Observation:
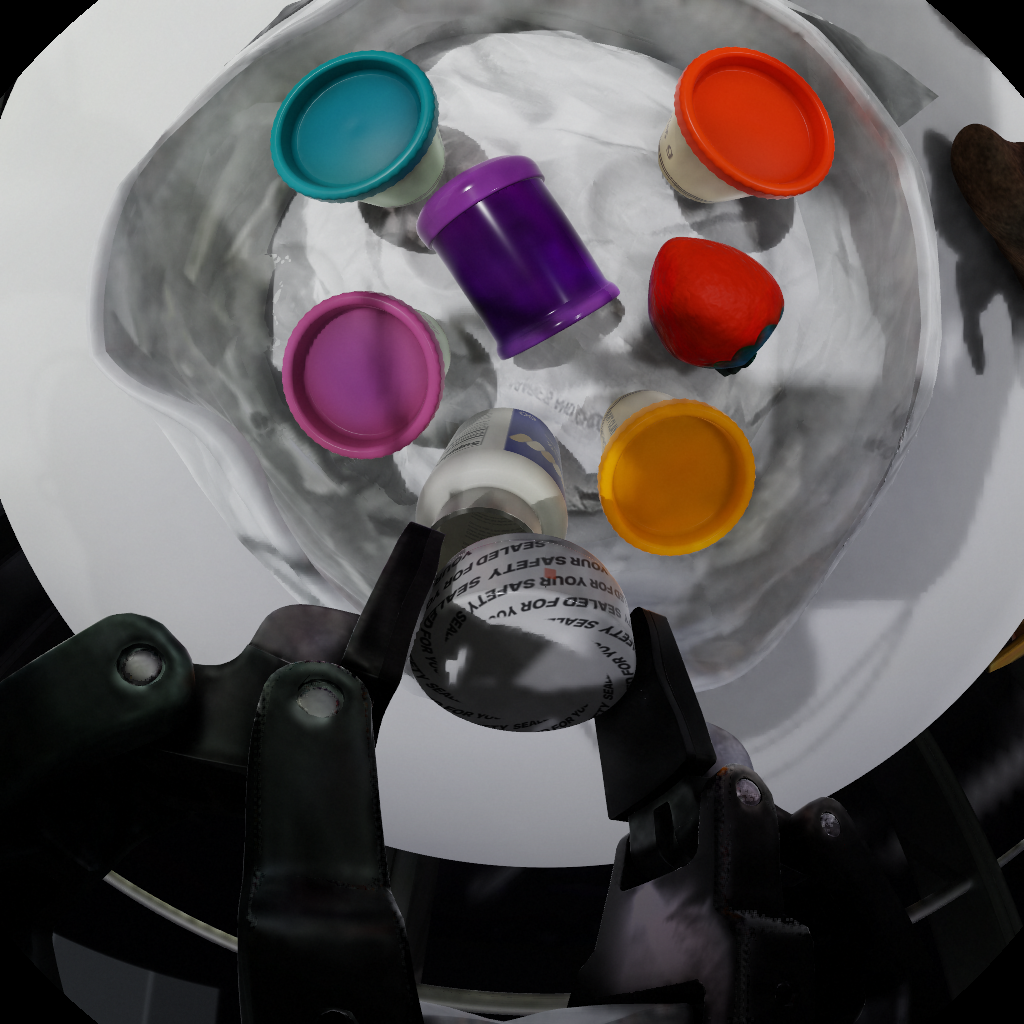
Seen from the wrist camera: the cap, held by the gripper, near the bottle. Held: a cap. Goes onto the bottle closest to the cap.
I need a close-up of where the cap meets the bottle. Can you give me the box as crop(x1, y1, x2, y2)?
crop(350, 390, 740, 780)
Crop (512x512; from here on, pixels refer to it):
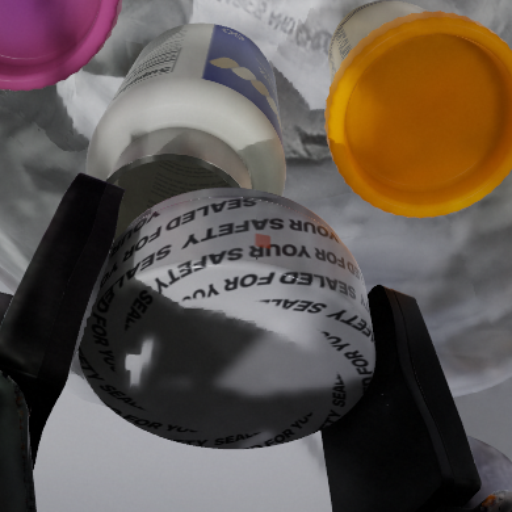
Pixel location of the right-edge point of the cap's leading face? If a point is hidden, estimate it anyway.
(348, 298)
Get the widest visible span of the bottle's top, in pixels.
166 px
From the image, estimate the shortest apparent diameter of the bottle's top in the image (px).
138 px
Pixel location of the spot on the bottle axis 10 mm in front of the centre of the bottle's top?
(167, 259)
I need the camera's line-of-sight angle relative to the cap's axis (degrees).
44°
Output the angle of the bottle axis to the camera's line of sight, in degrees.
34°
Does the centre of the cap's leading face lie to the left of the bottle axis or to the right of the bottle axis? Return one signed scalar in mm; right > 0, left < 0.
11.0
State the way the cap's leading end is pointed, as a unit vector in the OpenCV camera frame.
[0.06, -0.52, 0.85]
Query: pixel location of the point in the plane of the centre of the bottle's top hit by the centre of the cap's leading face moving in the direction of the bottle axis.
(234, 199)
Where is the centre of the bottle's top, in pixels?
(173, 229)
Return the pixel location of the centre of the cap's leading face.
(230, 286)
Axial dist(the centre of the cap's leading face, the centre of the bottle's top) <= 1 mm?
No
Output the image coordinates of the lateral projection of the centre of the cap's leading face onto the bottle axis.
(155, 318)
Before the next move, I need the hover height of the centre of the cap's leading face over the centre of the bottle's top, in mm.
26.4 mm
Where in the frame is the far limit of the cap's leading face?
(216, 361)
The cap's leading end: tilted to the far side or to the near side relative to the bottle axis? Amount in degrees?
Near side, 5°
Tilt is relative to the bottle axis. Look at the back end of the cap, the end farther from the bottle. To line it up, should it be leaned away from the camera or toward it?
Toward it
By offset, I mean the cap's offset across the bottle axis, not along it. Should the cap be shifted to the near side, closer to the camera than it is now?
No
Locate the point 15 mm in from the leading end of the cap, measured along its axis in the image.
(226, 362)
